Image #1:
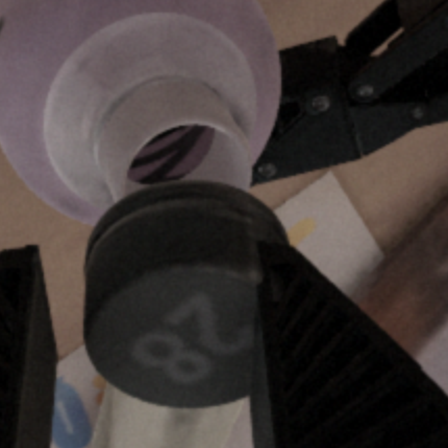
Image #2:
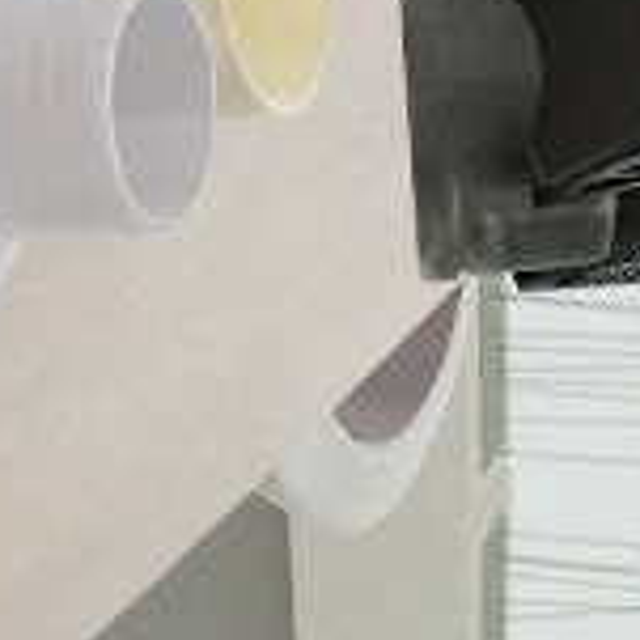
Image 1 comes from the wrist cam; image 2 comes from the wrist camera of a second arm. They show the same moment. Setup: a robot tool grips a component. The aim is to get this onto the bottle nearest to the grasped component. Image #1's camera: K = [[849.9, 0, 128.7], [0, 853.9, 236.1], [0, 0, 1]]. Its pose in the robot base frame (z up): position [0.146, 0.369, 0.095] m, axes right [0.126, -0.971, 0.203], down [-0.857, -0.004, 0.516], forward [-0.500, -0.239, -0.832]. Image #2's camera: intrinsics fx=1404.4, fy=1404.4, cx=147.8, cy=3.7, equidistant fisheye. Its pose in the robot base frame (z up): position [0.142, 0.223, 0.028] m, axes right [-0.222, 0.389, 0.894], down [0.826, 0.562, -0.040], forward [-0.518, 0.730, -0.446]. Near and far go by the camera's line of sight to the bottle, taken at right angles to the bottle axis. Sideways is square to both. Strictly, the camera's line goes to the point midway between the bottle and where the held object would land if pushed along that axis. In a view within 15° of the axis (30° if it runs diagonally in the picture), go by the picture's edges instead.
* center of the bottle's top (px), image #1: [186, 181]
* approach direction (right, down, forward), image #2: [-0.89, 0.04, 0.45]
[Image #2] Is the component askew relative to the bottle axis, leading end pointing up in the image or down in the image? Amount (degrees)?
3° down
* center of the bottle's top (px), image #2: [165, 103]
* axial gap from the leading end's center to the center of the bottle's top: 2.21 cm
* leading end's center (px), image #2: [409, 115]
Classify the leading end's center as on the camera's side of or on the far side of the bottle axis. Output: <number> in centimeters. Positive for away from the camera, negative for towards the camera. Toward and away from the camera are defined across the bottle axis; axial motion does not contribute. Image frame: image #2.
0.56
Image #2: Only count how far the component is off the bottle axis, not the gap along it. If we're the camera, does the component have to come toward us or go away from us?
toward us
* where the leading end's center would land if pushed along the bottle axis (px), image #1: [154, 189]
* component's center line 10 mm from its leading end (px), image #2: [517, 107]
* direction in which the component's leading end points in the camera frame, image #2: [-0.98, 0.08, 0.19]
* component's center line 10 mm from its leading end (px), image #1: [189, 306]
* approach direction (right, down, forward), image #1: [-0.20, -0.52, 0.83]
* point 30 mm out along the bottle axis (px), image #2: [479, 98]
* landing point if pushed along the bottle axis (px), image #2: [190, 117]
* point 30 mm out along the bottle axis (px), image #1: [240, 279]
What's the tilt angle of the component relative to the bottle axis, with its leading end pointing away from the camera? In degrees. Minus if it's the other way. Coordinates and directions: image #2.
-15
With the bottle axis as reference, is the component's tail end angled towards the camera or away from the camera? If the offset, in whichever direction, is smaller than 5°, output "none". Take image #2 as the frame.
away
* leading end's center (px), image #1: [187, 259]
